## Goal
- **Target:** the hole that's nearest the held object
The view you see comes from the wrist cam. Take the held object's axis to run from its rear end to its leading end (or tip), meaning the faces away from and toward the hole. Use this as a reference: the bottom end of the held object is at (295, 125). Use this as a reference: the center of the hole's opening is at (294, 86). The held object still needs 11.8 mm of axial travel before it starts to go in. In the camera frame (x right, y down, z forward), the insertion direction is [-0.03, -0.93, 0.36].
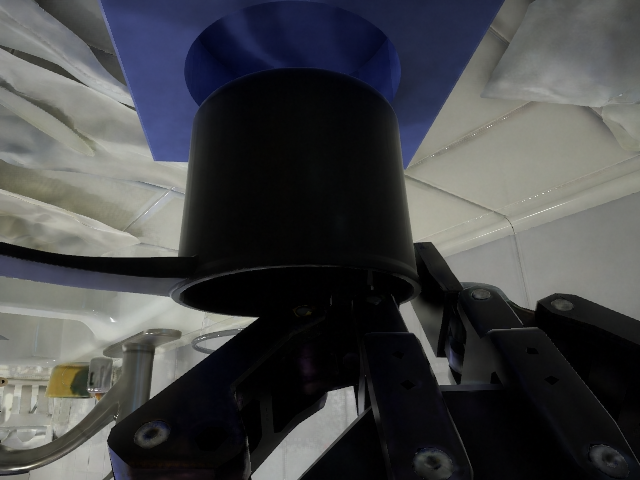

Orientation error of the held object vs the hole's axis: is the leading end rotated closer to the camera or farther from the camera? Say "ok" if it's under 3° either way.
ok
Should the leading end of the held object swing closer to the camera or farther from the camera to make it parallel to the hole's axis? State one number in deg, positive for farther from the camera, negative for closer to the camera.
+2
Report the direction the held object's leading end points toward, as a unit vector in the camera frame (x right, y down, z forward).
[-0.05, -0.94, 0.33]
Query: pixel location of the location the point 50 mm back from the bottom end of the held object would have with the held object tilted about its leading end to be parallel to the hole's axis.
(298, 260)
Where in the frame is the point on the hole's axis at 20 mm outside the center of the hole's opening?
(295, 135)
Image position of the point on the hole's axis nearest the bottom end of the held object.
(294, 114)
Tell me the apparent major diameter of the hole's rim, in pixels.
216 px
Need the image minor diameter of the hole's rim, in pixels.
141 px
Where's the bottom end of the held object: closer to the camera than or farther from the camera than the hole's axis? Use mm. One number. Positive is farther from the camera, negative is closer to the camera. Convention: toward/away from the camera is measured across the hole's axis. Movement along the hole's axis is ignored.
+7
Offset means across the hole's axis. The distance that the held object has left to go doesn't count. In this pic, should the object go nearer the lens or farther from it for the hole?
Nearer
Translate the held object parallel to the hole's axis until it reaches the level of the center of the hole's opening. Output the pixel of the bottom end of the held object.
(294, 97)
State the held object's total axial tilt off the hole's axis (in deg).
2°
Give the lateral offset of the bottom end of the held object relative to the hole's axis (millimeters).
7 mm
